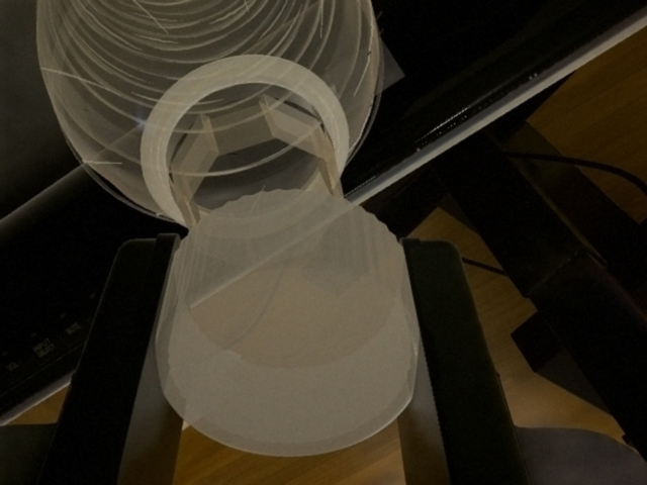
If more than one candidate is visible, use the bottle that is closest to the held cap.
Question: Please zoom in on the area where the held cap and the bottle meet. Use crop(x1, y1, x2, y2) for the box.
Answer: crop(60, 20, 460, 420)
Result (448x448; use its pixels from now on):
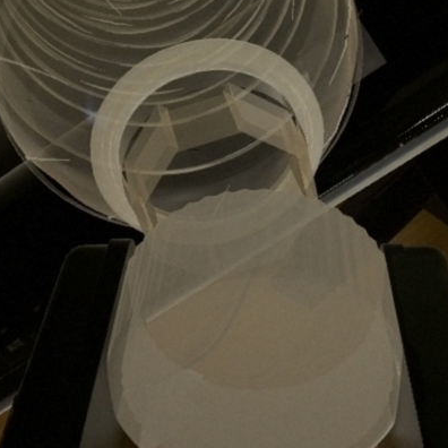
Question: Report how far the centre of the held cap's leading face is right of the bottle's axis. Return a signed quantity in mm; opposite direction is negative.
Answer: -0.3
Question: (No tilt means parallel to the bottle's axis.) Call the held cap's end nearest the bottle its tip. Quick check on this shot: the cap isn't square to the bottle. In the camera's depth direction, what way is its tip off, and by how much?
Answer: Away from the camera, 8°
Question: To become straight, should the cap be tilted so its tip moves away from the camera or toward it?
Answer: It should be tilted so its tip moves toward the camera.
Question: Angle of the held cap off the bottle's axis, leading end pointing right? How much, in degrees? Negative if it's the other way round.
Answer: 12
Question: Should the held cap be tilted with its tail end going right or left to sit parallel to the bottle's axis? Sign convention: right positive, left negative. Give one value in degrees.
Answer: 12
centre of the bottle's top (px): (228, 205)
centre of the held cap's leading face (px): (258, 304)
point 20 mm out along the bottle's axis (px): (265, 315)
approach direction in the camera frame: [-0.26, -0.62, 0.74]
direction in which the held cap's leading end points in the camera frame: [-0.03, -0.57, 0.82]
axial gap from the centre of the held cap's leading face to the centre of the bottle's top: 18.2 mm
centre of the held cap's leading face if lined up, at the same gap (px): (261, 303)
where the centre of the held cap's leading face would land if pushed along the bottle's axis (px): (226, 206)
